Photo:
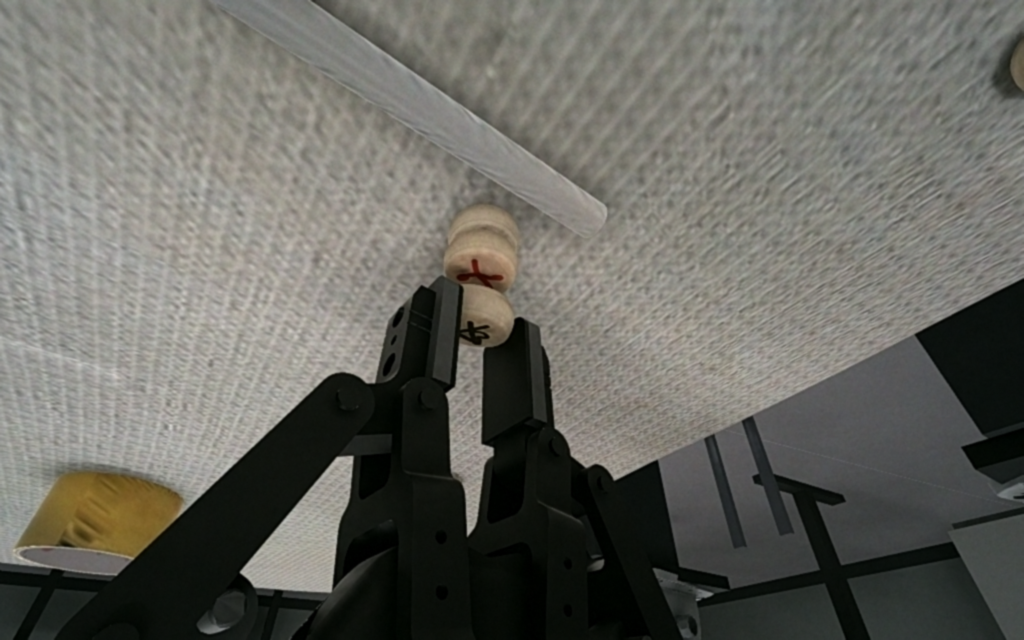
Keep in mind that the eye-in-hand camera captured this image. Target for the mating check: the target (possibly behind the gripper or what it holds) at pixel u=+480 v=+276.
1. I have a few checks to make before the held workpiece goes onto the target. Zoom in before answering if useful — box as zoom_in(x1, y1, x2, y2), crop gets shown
zoom_in(420, 240, 540, 360)
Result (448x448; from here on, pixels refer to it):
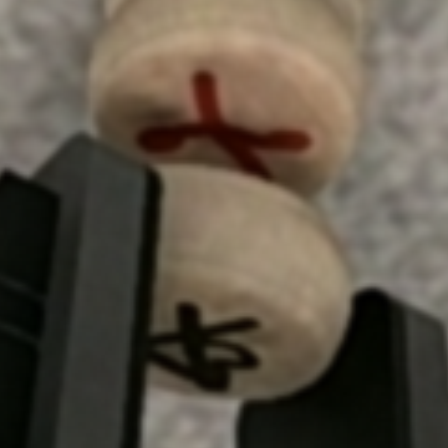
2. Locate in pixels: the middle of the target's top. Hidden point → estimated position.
(224, 136)
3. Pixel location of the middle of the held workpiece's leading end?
(216, 232)
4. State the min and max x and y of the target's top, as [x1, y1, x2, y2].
[94, 38, 355, 223]
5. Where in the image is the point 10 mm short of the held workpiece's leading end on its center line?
(195, 332)
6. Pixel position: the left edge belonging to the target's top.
(92, 127)
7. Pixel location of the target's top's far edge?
(219, 223)
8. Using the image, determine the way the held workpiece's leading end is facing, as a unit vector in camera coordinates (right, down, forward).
[0.14, -0.87, 0.48]
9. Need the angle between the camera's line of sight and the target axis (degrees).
45
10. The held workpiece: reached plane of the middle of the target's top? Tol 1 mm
no
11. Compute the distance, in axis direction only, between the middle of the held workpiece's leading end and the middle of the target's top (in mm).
8.8
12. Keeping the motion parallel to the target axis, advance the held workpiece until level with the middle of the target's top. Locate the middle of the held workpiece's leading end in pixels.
(220, 160)
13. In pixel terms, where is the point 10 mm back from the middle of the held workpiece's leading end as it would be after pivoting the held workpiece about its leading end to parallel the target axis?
(210, 321)
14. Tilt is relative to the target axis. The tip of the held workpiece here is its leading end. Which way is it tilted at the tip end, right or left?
right
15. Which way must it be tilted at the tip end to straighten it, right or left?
left
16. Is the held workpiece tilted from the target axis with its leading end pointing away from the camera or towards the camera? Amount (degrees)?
11° towards
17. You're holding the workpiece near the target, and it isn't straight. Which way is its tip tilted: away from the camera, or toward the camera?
toward
